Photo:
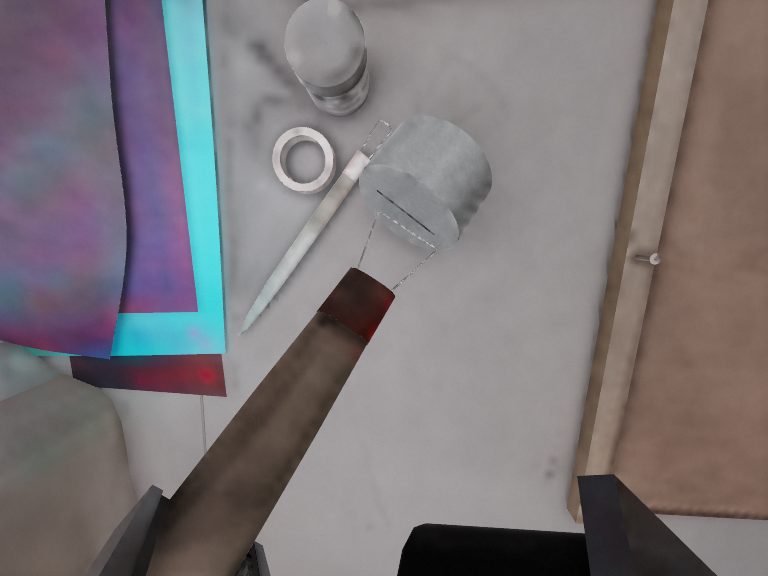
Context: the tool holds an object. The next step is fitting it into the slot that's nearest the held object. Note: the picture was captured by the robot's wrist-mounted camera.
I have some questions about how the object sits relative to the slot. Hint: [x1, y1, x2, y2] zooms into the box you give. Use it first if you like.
[170, 70, 570, 470]
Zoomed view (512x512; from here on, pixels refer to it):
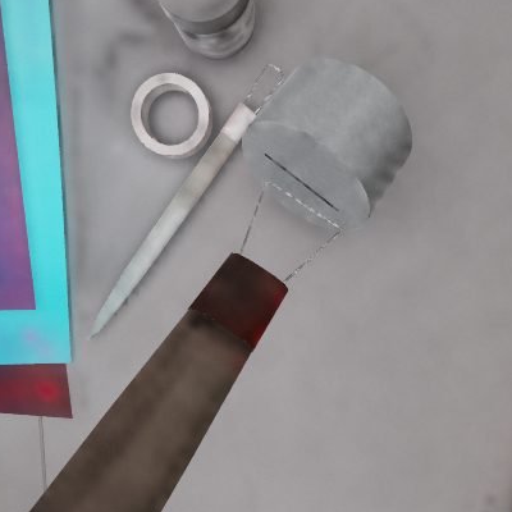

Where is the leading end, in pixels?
(305,204)

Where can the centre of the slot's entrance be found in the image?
(302,182)

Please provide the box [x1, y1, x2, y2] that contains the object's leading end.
[268, 179, 342, 228]

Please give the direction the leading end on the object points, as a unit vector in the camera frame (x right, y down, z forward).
[0.43, -0.68, 0.60]

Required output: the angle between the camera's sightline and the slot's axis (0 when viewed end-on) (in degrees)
63°

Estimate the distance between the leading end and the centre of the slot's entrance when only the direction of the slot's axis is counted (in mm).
6.1 mm

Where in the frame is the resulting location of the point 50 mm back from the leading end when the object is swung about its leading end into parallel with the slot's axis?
(243,289)

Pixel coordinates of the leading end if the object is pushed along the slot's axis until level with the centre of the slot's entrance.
(312,194)

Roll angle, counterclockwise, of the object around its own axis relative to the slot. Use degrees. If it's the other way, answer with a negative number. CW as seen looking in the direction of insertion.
5

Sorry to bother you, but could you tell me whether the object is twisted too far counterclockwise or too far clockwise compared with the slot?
Counterclockwise

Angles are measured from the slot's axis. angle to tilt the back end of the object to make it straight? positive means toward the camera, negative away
-23°

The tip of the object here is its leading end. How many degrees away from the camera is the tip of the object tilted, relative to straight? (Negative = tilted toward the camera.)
23°

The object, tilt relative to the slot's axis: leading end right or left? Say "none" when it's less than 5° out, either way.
none

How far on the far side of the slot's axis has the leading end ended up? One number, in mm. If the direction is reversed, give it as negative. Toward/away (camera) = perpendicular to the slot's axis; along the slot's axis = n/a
3.3
